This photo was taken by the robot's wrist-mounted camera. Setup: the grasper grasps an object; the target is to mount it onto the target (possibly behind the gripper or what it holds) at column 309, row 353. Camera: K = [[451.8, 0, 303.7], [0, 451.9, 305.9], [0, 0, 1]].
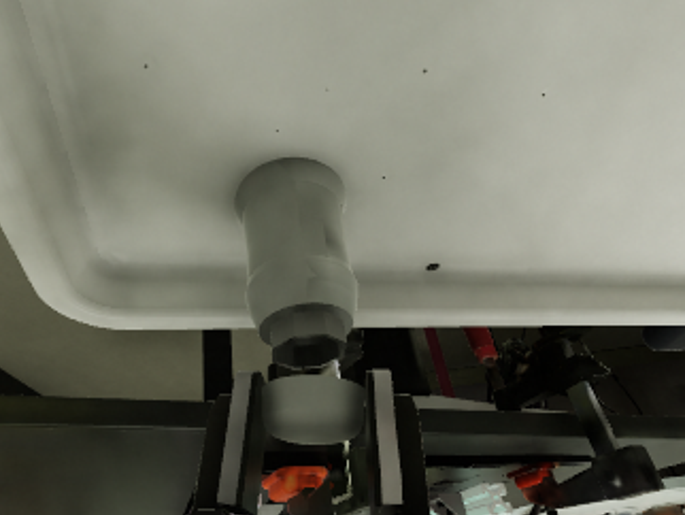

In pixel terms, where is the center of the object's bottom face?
(313, 393)
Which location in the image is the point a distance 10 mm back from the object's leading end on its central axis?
(312, 427)
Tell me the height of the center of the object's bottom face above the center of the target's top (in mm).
14
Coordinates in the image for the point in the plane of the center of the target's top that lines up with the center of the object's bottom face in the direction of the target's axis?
(308, 350)
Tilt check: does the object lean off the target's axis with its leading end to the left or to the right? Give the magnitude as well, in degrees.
8° right
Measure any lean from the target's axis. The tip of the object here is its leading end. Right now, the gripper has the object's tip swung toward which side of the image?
Right
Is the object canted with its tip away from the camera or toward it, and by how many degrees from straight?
Tip toward the camera, 3°
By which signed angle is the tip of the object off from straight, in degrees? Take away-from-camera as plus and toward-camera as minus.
-3°
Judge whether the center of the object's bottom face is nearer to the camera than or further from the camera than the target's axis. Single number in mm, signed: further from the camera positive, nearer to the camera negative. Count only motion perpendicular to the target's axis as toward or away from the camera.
-2
